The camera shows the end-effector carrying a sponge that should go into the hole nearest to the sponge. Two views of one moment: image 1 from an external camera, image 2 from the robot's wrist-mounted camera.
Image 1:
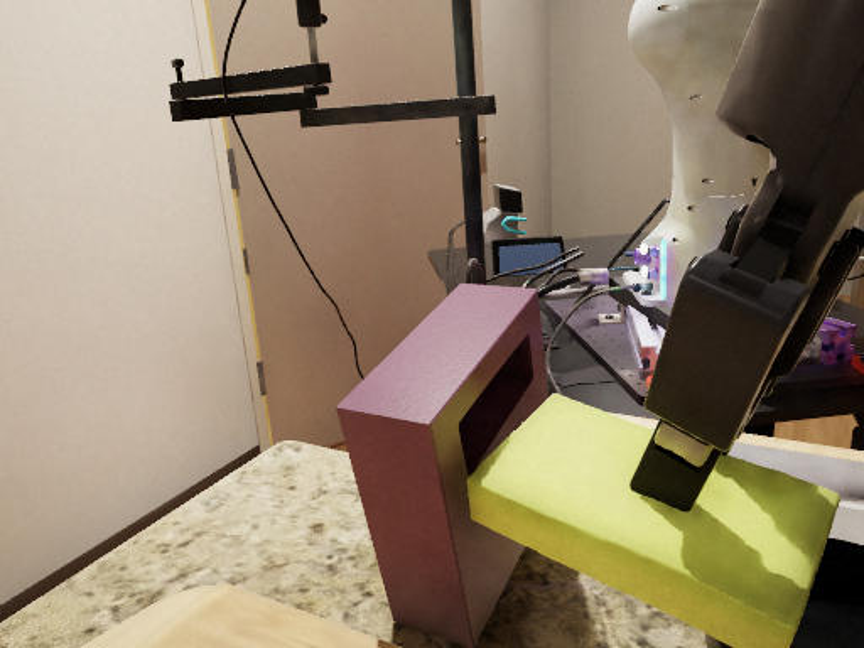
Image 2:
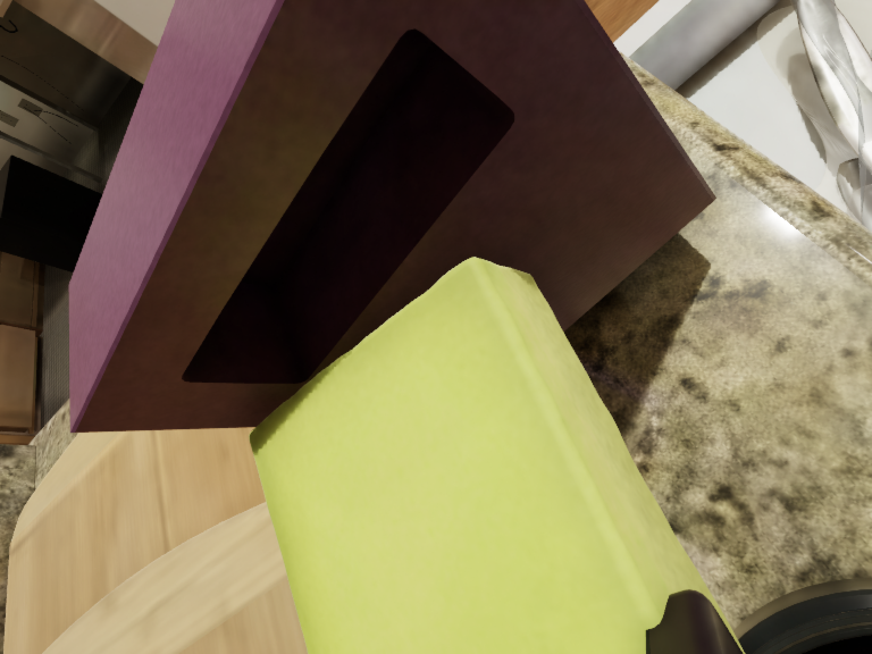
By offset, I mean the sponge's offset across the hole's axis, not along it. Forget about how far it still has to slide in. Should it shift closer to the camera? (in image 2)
Yes
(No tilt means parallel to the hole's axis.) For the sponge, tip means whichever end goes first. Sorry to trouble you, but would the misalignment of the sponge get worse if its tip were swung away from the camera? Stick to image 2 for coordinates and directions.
No
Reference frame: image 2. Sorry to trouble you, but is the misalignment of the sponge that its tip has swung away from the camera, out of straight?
No
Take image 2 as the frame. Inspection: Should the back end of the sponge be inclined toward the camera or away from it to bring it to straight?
The back end should be inclined 11° toward the camera.
